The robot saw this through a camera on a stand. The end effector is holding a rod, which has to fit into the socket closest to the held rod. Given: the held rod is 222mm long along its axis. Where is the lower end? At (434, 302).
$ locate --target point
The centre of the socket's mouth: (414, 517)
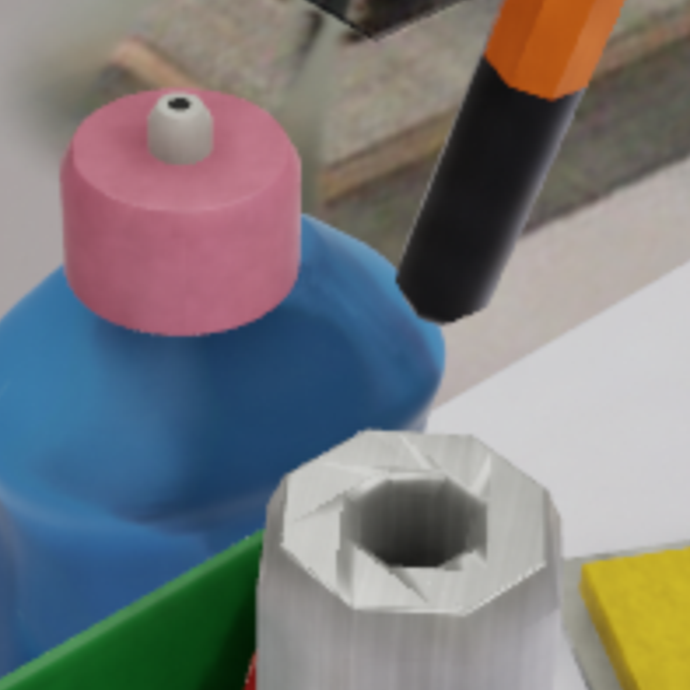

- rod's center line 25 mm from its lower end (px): (527, 82)
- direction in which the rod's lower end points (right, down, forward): [-0.25, 0.56, 0.79]
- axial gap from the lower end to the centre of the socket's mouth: 22.0 mm
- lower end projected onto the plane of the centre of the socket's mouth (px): (421, 523)

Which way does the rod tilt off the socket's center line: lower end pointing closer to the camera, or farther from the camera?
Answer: farther

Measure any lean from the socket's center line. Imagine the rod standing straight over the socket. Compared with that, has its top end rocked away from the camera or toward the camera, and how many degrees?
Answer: Toward the camera, 15 degrees.

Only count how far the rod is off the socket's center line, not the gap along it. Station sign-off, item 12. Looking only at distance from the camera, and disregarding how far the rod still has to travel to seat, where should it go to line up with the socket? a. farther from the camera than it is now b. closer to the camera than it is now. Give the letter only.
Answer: a

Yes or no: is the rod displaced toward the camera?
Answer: Yes
